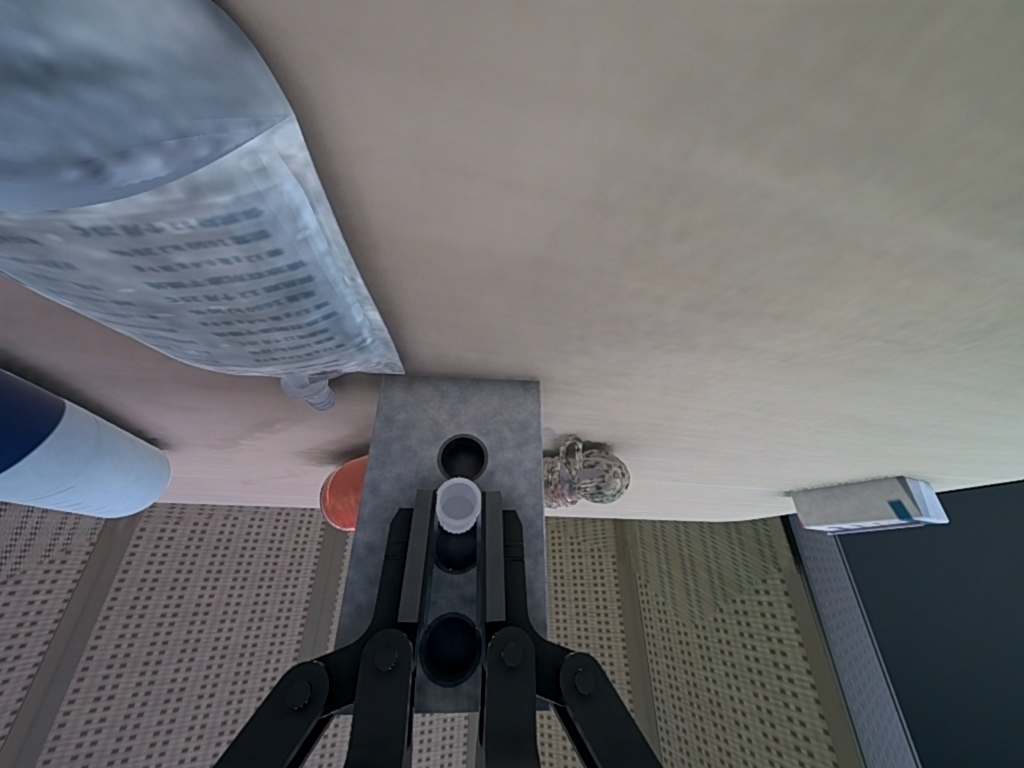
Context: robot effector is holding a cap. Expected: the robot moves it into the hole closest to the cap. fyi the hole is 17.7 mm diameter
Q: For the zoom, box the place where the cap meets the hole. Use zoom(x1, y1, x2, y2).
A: zoom(370, 440, 550, 620)
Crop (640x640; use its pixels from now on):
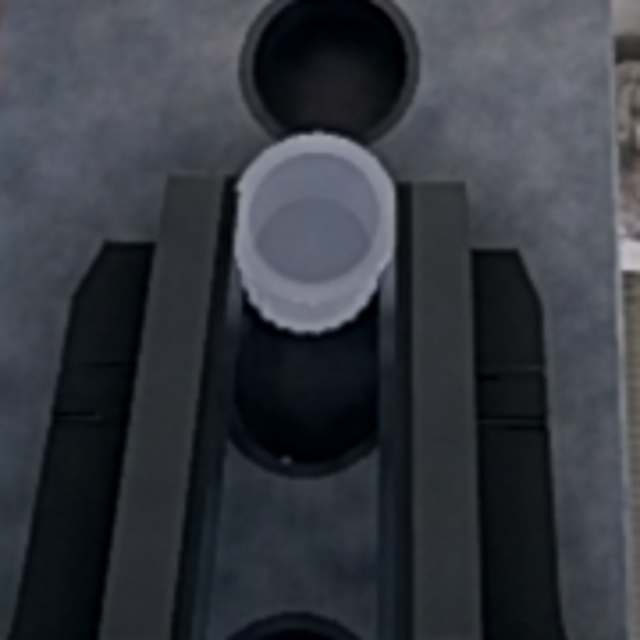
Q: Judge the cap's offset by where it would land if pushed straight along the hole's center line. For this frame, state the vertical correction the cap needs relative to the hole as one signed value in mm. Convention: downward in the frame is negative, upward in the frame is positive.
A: -9.2 mm
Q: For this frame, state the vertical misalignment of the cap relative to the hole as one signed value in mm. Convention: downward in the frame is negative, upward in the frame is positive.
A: +9.2 mm
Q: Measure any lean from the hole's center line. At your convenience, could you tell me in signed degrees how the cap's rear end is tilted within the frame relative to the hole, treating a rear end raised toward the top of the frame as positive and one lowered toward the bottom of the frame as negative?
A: +6°
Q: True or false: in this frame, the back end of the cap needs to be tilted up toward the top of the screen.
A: False
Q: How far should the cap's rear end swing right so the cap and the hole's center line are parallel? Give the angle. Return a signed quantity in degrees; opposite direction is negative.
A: -3
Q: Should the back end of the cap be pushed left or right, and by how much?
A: Left, 3°
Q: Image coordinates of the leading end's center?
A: x=311, y=261
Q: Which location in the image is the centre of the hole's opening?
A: x=311, y=367
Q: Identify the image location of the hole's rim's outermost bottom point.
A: x=305, y=464
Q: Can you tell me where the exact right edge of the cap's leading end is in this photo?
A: x=382, y=263
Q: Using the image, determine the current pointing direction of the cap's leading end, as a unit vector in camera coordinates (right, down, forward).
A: [-0.14, 0.53, 0.84]
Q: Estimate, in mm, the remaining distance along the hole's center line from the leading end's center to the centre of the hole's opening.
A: Unclear from nearly end-on: probably 2 to 18 mm. A side view would settle it.
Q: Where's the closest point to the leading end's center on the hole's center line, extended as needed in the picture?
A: x=305, y=360
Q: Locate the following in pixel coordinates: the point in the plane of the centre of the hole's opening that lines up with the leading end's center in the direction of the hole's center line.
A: x=316, y=274
